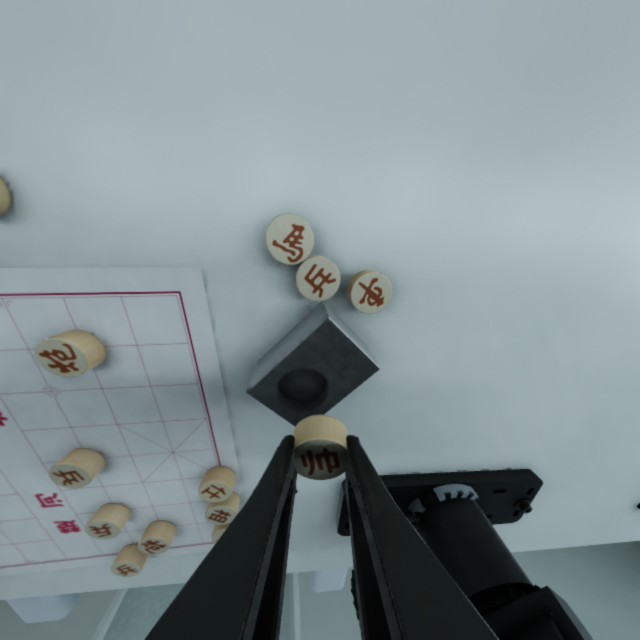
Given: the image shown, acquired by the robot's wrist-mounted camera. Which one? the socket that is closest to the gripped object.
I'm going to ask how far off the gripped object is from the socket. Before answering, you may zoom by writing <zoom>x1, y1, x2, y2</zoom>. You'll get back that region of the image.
<zoom>250, 340, 420, 510</zoom>
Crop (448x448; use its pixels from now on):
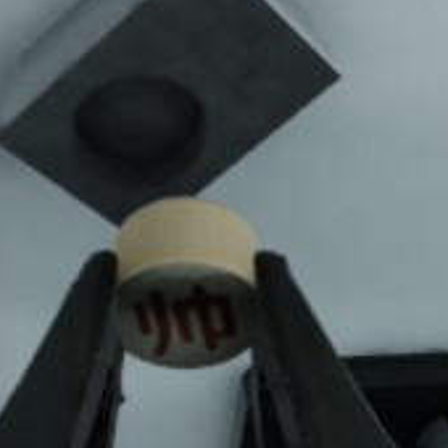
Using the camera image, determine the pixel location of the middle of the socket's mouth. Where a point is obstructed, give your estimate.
(138, 133)
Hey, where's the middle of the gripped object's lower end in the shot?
(185, 247)
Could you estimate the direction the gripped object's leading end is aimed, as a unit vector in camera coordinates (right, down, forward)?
[0.00, -0.38, 0.92]
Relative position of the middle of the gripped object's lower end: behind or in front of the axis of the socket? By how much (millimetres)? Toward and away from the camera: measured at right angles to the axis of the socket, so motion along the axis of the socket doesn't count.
Behind, 5 mm
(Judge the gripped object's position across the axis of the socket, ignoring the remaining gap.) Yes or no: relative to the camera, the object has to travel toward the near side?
Yes
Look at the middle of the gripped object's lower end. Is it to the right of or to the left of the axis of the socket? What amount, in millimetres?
Right, 7 mm
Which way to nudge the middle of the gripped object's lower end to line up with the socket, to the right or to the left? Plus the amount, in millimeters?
Left, 7 mm
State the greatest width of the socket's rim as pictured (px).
139 px
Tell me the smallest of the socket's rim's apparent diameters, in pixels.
114 px
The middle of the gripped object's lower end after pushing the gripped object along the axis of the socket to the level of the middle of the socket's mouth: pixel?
(175, 151)
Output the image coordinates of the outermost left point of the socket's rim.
(68, 140)
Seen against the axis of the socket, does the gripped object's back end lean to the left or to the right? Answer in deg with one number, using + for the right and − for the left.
-5
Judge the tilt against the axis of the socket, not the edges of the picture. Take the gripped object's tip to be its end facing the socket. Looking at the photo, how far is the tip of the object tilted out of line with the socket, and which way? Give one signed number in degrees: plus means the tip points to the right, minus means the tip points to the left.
5°
